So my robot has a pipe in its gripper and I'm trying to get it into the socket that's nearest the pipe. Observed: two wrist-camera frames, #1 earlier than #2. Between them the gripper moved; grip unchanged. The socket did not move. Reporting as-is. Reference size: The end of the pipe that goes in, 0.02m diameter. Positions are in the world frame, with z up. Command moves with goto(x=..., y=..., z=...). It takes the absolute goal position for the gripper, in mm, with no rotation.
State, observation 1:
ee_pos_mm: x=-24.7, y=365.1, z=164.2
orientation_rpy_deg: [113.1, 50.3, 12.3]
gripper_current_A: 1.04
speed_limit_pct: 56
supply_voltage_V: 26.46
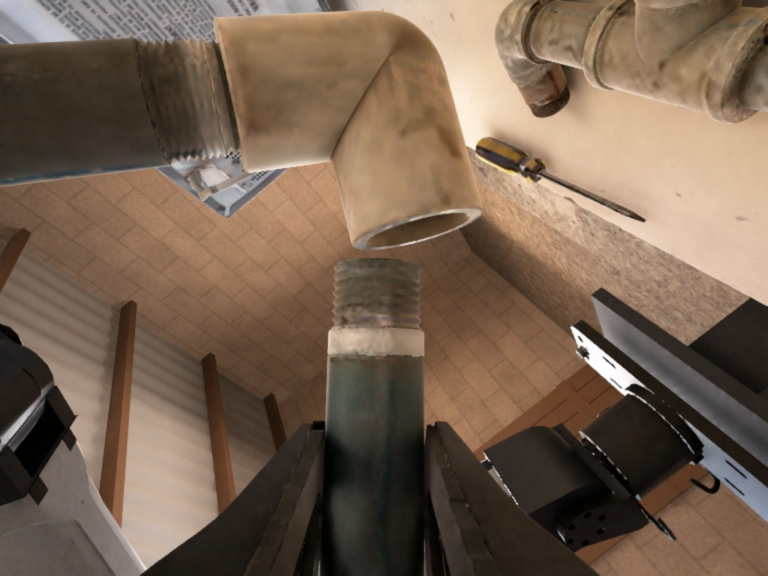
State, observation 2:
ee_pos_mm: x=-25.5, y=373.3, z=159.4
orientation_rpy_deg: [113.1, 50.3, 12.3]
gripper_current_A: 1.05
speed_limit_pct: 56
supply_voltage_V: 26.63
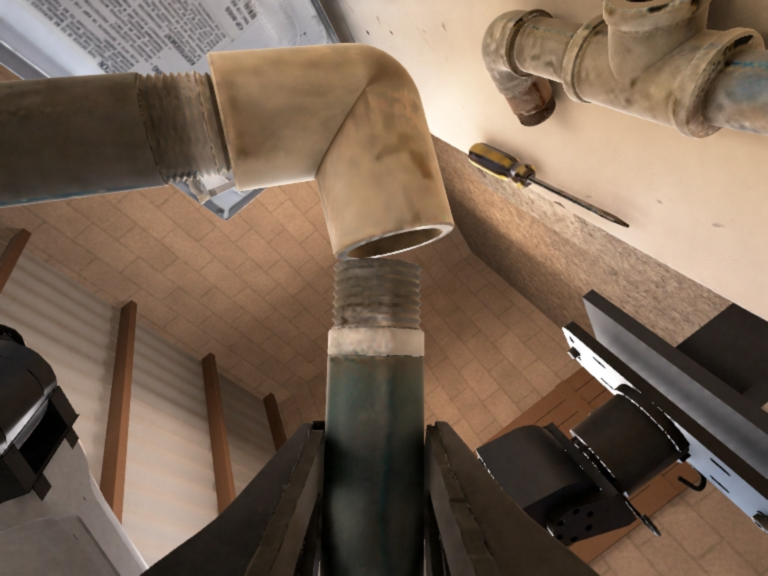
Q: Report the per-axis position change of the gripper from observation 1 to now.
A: x=-0.8, y=8.2, z=-4.8
